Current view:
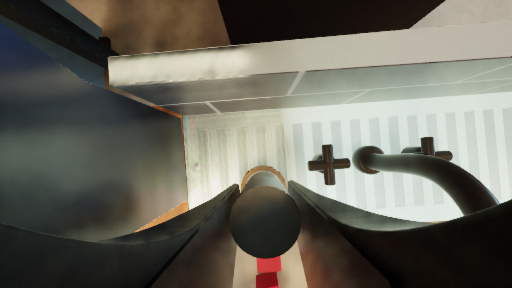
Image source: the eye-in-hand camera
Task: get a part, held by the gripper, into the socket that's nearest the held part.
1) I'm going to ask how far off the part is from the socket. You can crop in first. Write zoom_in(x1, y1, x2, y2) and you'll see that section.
zoom_in(210, 140, 340, 270)
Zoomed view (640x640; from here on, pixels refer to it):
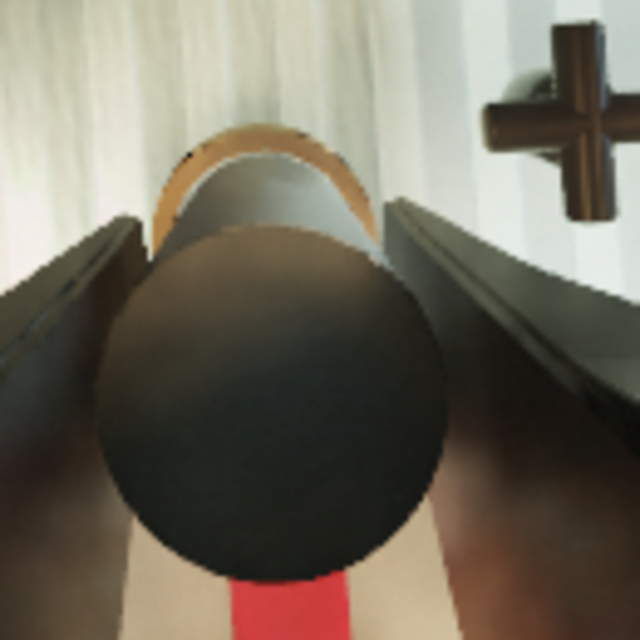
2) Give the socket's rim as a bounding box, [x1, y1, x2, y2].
[172, 151, 355, 336]
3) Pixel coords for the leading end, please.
(265, 240)
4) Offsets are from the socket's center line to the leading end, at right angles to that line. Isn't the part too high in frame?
Yes
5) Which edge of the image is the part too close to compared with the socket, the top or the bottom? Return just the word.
top
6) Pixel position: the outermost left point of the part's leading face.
(179, 240)
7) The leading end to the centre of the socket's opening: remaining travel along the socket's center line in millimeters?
Hard to tell from nearly end-on: about 4 to 24 mm. A side view would help.
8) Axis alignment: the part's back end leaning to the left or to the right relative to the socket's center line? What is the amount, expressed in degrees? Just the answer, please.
Left, 2°
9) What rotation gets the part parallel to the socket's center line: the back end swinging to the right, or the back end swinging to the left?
Right
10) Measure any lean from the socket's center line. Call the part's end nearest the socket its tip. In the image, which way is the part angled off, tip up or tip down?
Tip down
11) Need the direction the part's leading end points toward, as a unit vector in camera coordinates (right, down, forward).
[0.03, 0.07, 1.00]
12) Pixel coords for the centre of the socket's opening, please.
(264, 244)
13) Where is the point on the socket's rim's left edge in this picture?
(171, 244)
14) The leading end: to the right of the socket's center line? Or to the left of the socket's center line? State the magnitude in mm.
0 mm
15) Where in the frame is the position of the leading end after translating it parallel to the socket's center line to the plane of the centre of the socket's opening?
(264, 230)
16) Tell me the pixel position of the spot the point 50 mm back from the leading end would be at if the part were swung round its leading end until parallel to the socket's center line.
(280, 324)
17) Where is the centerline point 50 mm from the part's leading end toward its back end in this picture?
(267, 303)
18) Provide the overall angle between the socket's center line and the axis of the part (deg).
3°
